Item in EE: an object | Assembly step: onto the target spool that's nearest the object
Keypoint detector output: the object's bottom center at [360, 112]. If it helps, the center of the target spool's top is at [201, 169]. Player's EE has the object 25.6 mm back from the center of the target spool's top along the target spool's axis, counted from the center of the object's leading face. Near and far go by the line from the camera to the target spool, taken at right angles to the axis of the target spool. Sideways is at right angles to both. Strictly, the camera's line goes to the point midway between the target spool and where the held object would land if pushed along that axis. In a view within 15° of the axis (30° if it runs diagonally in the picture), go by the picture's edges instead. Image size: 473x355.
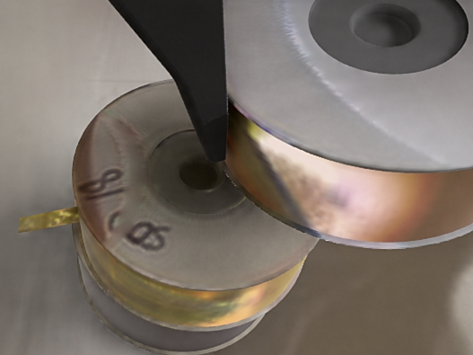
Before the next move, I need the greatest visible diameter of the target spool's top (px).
262

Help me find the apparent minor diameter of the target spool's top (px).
207

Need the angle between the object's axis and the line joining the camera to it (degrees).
42

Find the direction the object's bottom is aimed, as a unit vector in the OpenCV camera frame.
[0.15, 0.58, 0.80]

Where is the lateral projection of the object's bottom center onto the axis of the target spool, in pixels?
[213, 102]

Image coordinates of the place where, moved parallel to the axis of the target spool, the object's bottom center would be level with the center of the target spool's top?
[327, 178]

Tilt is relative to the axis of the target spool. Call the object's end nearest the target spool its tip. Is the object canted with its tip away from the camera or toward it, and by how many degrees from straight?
Tip away from the camera, 4°

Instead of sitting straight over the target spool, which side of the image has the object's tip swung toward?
Right

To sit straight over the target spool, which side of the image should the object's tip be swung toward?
Left
